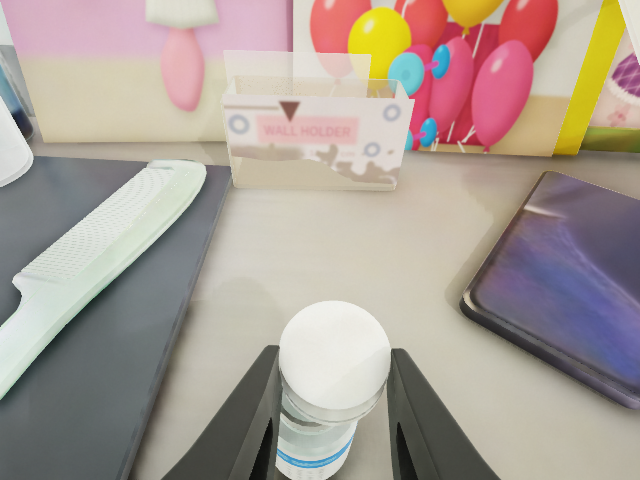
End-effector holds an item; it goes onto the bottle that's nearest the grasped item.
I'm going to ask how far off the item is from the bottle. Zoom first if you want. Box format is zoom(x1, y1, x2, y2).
zoom(260, 260, 460, 460)
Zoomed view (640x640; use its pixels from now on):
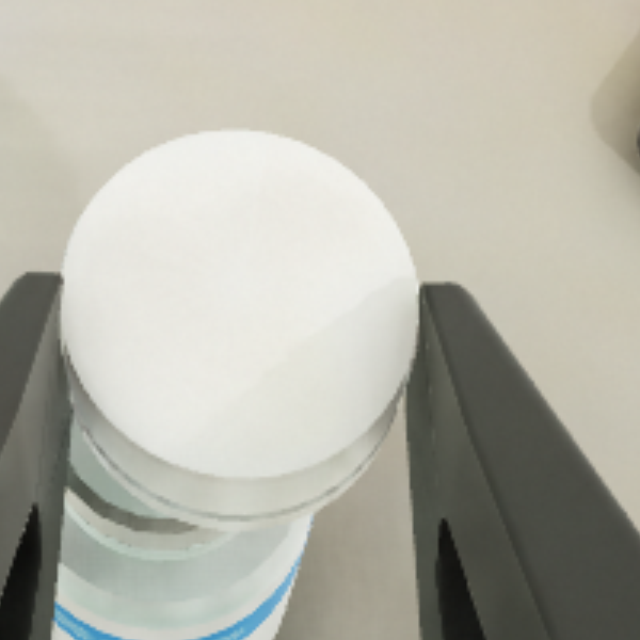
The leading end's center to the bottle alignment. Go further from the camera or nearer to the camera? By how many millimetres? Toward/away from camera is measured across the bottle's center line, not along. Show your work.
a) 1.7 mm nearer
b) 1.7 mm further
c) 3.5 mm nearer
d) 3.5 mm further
Leading end at (232, 344), bottle at (165, 402)
Gap along the axis ≈ 7.9 mm
Pushed straight on, it lands at (227, 389)
Its miss has a component of 19.1 px further from the camera
Scale that way ≈ 11.39 px/mm
Offset = 19.1 / 11.39 = 1.7 mm
Answer: a
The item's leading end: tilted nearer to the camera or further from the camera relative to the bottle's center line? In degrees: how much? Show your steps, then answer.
If it were straight, the item would be seen about 27° from end-on
It's seen about 20° from end-on
Its upper end leans 27 - 20 = 7° nearer to the camera, so its leading end points further from the camera
Answer: Further, 7°
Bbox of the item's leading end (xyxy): [64, 191, 401, 530]
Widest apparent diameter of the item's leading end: 343 px
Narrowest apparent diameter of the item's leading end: 333 px
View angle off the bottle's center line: 24°
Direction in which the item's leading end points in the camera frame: [-0.01, 0.64, 0.77]
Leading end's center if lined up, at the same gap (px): (167, 358)
